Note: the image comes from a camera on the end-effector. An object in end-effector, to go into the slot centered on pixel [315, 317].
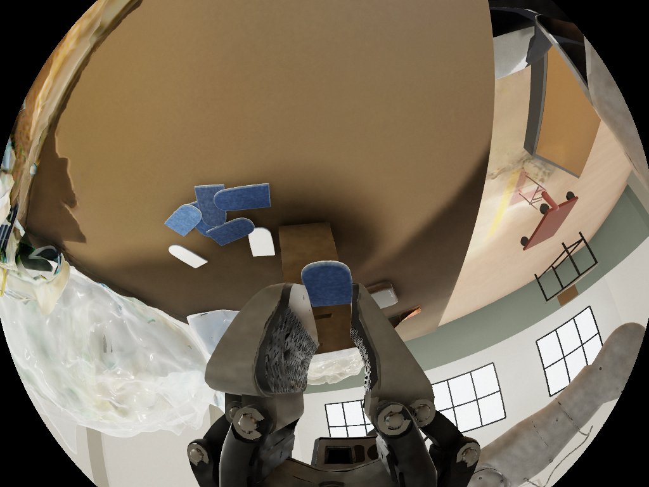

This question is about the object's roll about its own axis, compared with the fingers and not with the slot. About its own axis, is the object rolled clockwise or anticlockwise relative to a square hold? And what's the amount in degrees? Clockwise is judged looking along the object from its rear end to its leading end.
Anticlockwise, 2.3 deg
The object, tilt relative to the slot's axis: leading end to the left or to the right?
Right
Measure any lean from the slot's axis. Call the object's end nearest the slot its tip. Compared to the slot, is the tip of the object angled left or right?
Right.
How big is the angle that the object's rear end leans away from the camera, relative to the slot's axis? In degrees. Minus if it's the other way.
-3.2
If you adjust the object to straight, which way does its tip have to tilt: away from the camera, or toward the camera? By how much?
Toward the camera, 3.2 degrees
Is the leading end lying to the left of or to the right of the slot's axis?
Right
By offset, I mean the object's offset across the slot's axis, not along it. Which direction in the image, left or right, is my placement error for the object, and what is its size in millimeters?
Right, 7 mm
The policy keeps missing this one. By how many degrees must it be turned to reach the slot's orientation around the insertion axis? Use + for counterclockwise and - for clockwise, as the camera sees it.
8.7°
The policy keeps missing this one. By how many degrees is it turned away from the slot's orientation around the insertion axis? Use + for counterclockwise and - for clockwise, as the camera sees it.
-8.7°
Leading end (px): (333, 303)
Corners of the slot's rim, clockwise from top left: (298, 317), (332, 313), (333, 316), (299, 321)
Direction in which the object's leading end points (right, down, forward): [0.13, 0.59, 0.80]
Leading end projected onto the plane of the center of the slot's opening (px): (326, 321)
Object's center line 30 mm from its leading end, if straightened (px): (343, 272)
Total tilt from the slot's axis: 12.7 deg
